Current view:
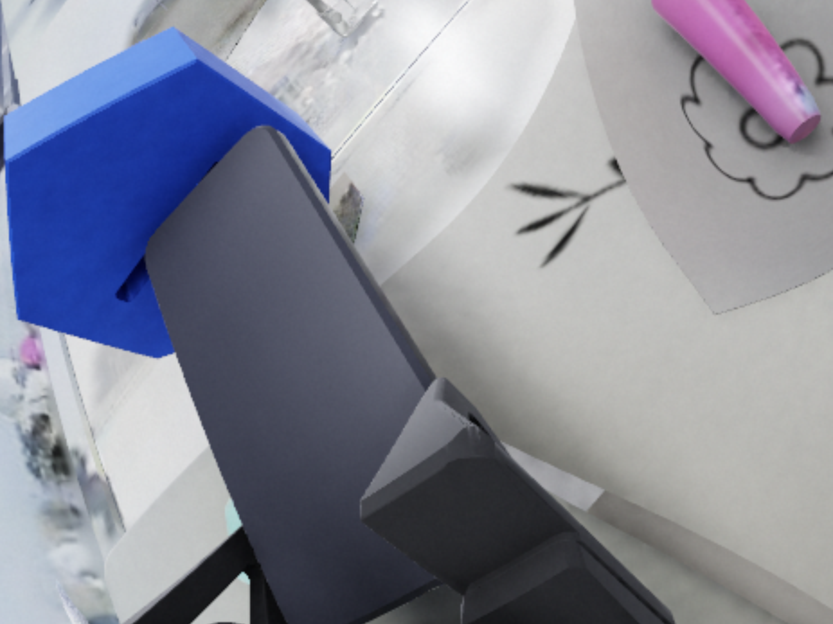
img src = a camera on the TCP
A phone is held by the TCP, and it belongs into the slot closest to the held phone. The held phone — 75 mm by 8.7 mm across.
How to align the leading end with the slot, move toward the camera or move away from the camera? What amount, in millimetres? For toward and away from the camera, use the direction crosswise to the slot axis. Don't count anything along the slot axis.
Away, 18 mm
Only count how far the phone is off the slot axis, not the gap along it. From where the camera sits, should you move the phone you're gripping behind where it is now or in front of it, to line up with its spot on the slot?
Behind
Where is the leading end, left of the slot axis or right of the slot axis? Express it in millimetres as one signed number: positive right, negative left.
20
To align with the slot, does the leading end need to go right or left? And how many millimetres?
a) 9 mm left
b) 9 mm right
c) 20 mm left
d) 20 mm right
c
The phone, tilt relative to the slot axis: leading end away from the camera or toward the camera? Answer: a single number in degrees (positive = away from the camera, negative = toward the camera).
-7
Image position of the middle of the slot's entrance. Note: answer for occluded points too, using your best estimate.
[170, 235]
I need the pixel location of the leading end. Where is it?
[203, 186]
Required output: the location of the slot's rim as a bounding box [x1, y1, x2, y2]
[116, 161, 232, 302]
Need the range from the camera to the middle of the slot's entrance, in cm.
24.3 cm
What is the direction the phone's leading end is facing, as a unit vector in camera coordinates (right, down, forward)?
[-0.43, -0.71, 0.55]
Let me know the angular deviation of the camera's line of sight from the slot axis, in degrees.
40 degrees
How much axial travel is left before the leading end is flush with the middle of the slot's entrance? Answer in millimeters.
4 mm
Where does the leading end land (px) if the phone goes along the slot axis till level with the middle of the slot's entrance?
[200, 181]
